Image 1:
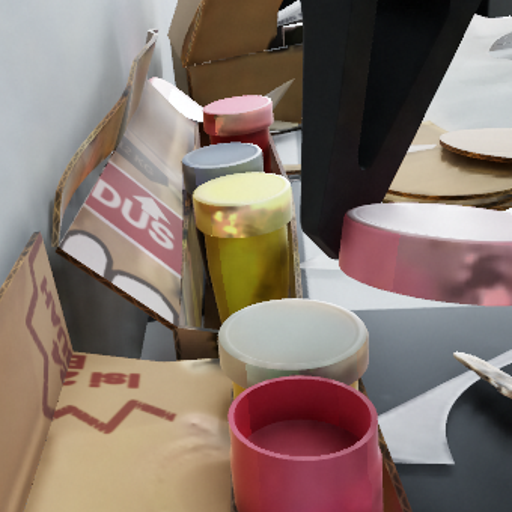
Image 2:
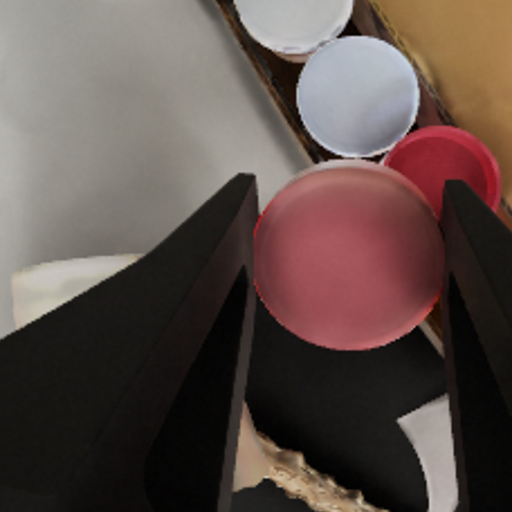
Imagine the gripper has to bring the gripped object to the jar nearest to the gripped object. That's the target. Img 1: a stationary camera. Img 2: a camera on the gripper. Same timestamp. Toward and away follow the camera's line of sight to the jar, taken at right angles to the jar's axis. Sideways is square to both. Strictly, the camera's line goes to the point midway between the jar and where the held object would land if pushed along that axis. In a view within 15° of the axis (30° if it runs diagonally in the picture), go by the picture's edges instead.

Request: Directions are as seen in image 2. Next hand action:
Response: Tilt the gripped object's back end 2° to the right and 14° toward the top of the picture, pivoting on its leading end. Move the gripped object 18.8 mm to the right and 12.3 mm toward the top of the picture. Then slide it straight on.
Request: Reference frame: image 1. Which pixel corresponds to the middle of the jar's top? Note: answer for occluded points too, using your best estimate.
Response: (300, 414)
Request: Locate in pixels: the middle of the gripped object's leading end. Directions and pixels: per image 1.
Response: (441, 276)
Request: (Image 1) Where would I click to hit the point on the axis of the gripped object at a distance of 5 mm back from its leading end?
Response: (446, 245)
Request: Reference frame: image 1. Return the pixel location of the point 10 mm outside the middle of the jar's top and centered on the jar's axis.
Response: (296, 366)
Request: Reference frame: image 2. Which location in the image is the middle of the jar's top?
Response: (441, 185)
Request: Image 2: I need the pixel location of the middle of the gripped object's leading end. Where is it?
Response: (349, 248)
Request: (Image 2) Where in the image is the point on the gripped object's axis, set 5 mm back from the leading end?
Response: (349, 256)
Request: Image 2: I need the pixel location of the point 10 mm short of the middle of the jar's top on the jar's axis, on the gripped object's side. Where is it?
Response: (448, 182)
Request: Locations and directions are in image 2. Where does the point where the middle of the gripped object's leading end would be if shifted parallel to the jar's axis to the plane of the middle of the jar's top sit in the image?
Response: (347, 246)
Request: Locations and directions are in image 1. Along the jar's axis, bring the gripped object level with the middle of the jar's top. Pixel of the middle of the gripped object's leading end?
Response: (440, 409)
